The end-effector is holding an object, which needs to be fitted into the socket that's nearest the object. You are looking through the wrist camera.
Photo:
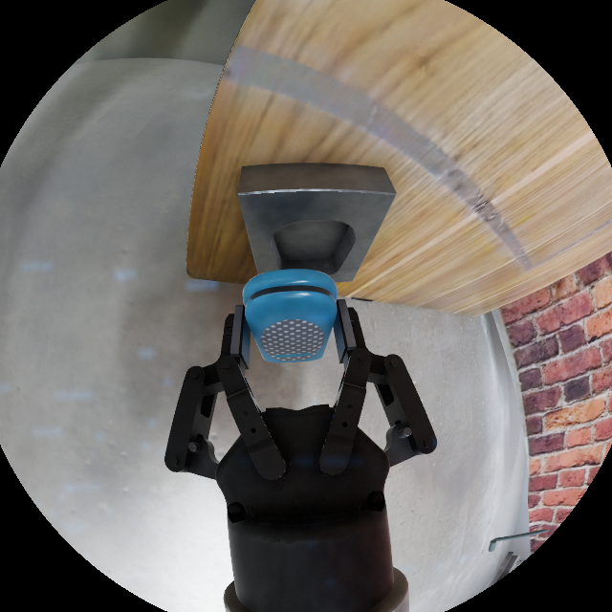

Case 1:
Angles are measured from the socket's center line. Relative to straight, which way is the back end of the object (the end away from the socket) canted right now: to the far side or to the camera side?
Camera side
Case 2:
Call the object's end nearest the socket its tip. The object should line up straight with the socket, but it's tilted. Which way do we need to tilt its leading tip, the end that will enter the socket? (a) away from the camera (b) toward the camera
b
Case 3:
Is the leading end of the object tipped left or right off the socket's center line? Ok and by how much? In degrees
0.0°
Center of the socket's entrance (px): (312, 253)
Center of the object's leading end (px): (290, 303)
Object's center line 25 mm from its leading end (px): (292, 337)
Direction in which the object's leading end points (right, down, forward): [-0.08, -0.86, 0.50]
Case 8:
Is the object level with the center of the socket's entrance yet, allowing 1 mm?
No
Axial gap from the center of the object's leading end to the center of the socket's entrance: 39.0 mm
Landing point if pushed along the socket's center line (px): (287, 254)
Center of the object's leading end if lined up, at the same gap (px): (317, 301)
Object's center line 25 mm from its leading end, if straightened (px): (292, 339)
